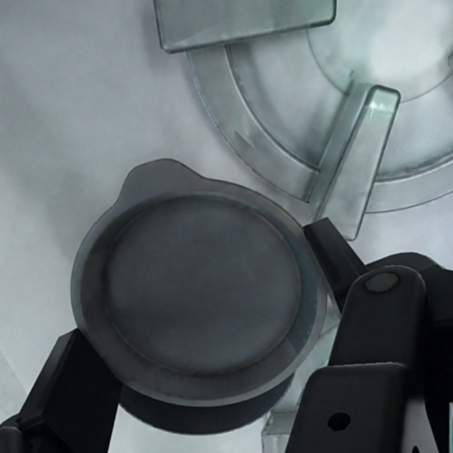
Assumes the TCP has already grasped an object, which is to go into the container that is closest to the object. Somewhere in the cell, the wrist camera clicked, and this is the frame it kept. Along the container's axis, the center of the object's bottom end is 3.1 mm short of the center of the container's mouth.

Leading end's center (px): [202, 293]
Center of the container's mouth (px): [200, 367]
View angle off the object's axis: 26 deg
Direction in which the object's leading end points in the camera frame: [-0.04, -0.48, 0.88]
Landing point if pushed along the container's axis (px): [202, 287]
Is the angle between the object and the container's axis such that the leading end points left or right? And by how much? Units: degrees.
Right, 2 deg
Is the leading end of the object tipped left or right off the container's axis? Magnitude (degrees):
Right, 2 deg
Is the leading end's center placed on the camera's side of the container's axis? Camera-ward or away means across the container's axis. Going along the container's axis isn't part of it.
Yes
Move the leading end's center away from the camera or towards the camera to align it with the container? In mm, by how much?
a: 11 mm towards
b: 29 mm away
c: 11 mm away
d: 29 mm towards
b
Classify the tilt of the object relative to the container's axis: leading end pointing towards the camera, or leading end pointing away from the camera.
Away
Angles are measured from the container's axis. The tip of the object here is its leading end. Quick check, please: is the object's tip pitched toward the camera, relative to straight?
No
